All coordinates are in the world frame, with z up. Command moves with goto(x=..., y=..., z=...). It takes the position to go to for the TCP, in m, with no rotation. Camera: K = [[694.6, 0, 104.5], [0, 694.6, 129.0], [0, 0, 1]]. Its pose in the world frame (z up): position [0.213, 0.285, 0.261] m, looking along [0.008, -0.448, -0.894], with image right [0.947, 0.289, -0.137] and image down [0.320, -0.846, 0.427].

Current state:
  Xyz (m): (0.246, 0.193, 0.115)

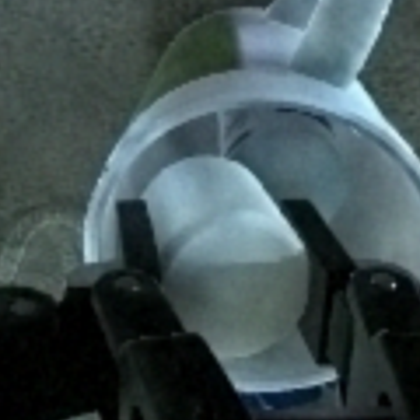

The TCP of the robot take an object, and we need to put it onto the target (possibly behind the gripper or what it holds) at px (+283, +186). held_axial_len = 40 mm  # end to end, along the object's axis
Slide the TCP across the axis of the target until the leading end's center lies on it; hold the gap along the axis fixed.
goto(x=0.267, y=0.201, z=0.115)

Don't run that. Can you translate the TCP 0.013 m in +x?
goto(x=0.259, y=0.193, z=0.115)
